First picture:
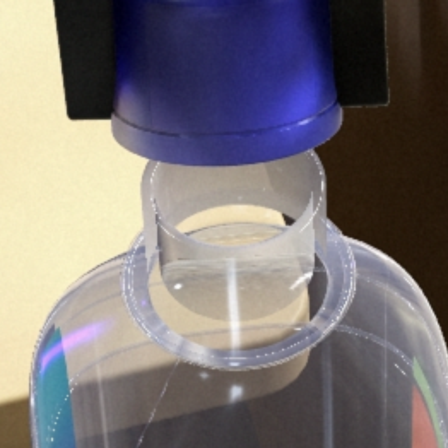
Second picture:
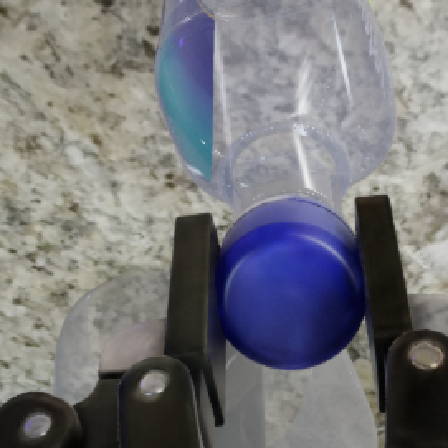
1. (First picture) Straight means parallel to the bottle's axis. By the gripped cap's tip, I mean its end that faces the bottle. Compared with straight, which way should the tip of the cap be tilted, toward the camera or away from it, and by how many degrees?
Away from the camera, 27°
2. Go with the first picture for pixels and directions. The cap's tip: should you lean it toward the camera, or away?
away
